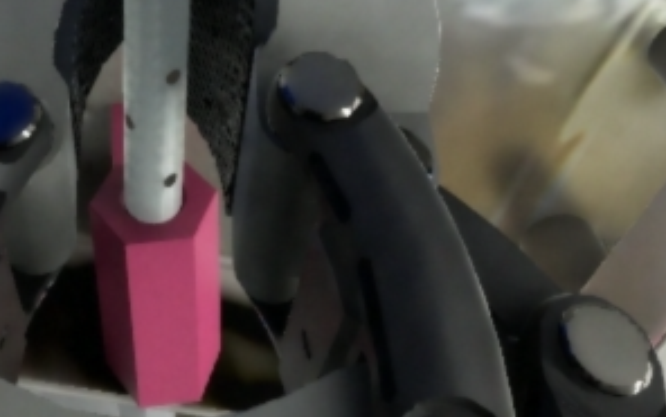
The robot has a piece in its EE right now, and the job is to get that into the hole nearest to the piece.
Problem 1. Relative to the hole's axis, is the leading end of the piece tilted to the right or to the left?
Left
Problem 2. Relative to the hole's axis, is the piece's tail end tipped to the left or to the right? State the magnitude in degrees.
Right, 3 degrees
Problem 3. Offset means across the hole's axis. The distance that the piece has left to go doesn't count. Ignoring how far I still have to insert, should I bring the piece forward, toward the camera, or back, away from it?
I should bring it back.
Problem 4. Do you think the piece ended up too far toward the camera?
Yes
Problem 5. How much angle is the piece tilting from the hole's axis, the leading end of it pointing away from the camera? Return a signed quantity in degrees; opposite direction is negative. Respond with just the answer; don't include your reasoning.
2
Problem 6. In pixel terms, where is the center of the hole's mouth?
(153,196)
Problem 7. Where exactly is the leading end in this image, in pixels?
(153,201)
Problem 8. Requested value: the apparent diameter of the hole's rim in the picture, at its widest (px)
66 px
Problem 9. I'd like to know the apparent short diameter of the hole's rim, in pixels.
50 px
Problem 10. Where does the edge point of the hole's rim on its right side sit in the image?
(186,194)
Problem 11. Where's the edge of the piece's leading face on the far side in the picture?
(151,179)
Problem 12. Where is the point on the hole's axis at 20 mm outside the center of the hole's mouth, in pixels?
(148,118)
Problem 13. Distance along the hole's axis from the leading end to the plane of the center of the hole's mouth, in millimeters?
1 mm
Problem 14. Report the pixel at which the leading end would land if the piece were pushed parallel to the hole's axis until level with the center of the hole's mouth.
(153,204)
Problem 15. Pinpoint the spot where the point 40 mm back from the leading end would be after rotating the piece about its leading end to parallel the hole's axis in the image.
(142,32)
